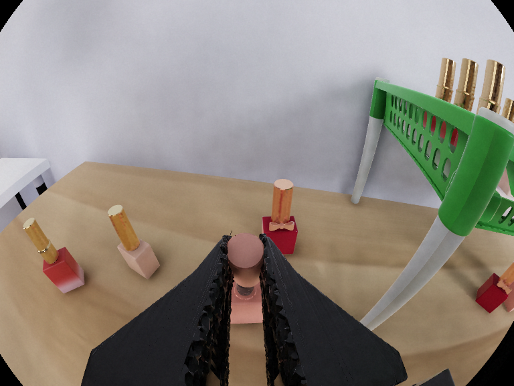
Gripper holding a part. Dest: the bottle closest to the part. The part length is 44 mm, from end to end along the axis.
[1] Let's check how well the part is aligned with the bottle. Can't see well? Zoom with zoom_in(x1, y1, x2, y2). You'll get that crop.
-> zoom_in(190, 190, 310, 310)
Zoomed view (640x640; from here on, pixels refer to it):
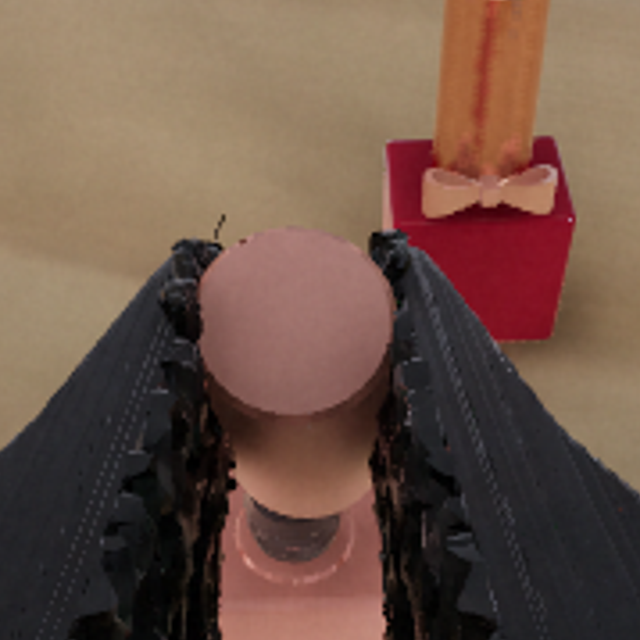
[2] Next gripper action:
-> Swing the part's top 22° further from the camera, pivoting on its leading end. Shift the part 2 mm to the left. Then push it straight on.
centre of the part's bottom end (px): (306, 441)
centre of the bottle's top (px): (291, 487)
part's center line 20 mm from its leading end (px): (301, 398)
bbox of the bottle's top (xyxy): [247, 452, 335, 525]
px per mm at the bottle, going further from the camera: 7.2
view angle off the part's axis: 12°
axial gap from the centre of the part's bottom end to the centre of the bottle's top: 10 mm
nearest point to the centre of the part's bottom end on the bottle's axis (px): (288, 439)
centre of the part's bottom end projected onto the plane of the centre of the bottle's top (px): (308, 489)
